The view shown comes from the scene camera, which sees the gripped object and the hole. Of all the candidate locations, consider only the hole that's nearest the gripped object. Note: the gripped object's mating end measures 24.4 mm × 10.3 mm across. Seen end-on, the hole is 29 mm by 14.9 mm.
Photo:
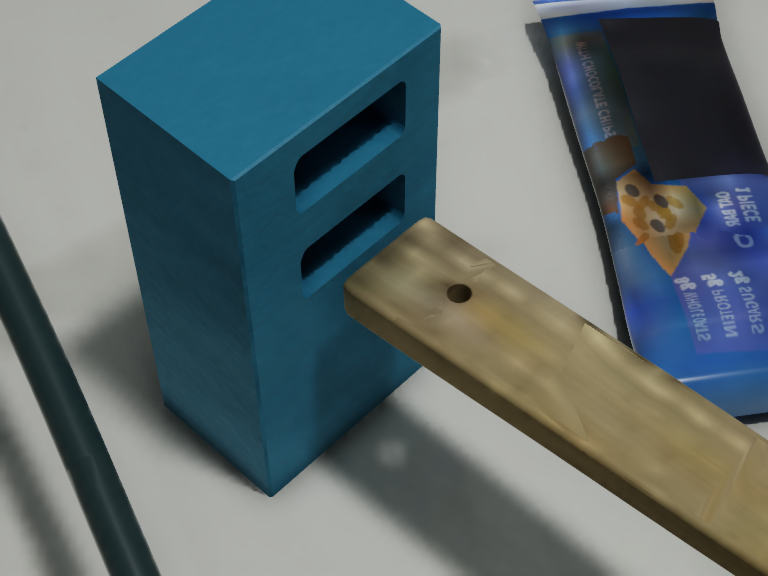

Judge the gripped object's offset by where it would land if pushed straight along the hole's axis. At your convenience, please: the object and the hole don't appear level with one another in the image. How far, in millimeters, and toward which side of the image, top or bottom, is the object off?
Toward the bottom, 0.7 mm
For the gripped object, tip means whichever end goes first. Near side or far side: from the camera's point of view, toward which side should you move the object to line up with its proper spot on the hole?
Near side
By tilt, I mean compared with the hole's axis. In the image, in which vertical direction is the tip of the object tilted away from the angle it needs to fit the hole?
Down
